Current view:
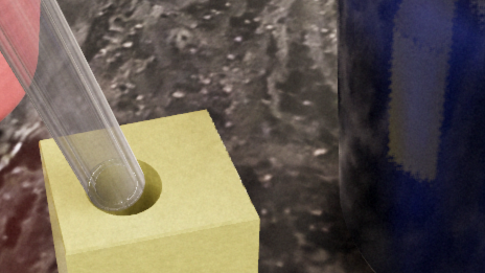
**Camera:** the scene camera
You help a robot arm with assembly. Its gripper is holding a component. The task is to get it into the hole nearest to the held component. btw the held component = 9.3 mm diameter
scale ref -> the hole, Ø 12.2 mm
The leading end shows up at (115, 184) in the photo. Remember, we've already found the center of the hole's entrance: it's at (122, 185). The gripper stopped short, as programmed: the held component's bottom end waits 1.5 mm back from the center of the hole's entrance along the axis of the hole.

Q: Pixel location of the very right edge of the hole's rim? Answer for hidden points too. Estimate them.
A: (162, 183)
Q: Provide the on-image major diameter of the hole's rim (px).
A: 78
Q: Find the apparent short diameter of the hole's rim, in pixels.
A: 58
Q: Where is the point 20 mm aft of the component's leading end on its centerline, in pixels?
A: (77, 115)
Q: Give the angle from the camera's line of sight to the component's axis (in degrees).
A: 33
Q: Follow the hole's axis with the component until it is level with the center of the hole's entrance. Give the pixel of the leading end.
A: (116, 191)
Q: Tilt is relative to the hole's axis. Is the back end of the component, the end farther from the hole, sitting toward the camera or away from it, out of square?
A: Toward the camera
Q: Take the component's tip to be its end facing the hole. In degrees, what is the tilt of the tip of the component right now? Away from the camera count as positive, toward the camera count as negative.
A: +12°
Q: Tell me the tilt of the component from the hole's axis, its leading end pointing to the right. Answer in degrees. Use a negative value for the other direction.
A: 13
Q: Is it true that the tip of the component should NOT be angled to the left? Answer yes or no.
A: no
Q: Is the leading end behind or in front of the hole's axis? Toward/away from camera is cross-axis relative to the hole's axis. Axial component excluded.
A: in front
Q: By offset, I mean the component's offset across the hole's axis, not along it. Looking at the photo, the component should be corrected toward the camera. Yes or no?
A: No
